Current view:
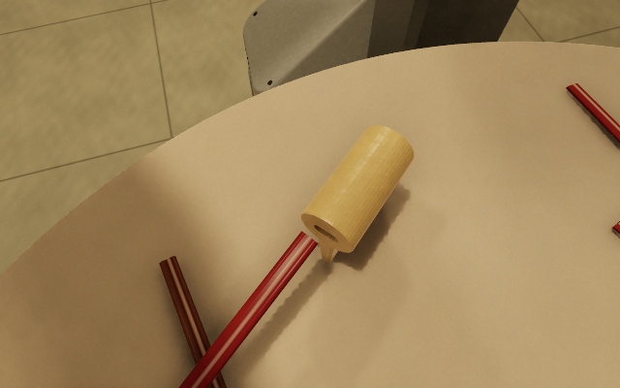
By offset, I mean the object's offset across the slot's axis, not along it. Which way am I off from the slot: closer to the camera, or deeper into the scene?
Closer to the camera.

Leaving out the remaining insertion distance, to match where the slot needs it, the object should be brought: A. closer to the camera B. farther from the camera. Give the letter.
B

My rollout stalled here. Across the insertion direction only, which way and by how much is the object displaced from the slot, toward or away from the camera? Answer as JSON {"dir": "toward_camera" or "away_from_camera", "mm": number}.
{"dir": "toward_camera", "mm": 2.0}

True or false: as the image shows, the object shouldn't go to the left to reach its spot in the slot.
True

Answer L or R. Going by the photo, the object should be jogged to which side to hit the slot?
R

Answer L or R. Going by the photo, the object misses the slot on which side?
L

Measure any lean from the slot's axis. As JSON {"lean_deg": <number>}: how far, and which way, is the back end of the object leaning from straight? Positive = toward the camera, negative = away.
{"lean_deg": -10}

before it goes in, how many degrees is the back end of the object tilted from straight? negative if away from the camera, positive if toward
-10°

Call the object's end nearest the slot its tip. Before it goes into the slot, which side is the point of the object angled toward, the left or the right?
It's angled toward the right.

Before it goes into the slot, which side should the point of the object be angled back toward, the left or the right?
It should be angled back toward the left.

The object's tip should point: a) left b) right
a
